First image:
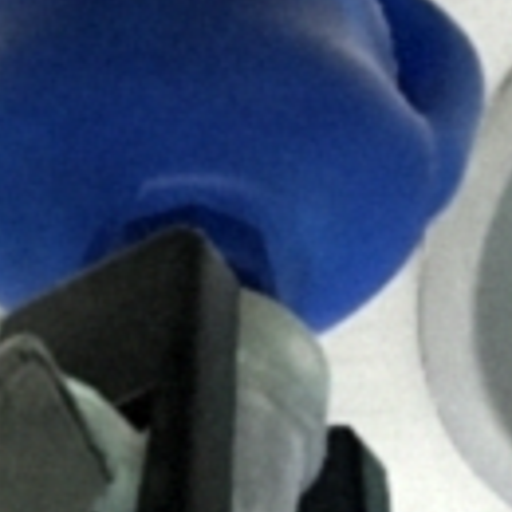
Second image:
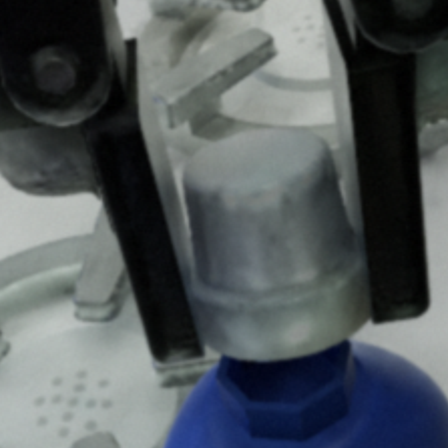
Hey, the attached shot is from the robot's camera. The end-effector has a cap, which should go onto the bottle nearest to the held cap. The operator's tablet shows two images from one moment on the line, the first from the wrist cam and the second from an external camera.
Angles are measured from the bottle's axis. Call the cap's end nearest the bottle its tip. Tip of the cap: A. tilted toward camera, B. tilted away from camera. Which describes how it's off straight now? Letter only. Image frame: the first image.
A

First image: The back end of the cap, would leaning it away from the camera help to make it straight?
No

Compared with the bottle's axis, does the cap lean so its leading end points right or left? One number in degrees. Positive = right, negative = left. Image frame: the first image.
13

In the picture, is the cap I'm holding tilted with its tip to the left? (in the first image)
No

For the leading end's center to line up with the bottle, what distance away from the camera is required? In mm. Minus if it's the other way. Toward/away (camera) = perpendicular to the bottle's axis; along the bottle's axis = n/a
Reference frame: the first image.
2

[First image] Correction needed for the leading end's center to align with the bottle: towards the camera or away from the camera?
away

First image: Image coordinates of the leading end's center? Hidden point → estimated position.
(200, 370)

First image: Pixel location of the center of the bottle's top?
(191, 322)

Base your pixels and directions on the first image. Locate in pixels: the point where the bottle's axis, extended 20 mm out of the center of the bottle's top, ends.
(212, 457)

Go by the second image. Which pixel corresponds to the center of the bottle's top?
(282, 359)

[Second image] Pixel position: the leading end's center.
(285, 312)

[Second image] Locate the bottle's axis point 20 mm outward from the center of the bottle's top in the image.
(261, 258)

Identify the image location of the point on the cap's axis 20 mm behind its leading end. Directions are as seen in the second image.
(258, 181)

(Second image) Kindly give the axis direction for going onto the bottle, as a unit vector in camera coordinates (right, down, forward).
[0.22, 0.70, 0.68]

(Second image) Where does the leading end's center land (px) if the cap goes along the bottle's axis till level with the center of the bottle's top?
(296, 362)

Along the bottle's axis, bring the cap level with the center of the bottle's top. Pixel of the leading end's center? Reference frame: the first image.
(190, 305)
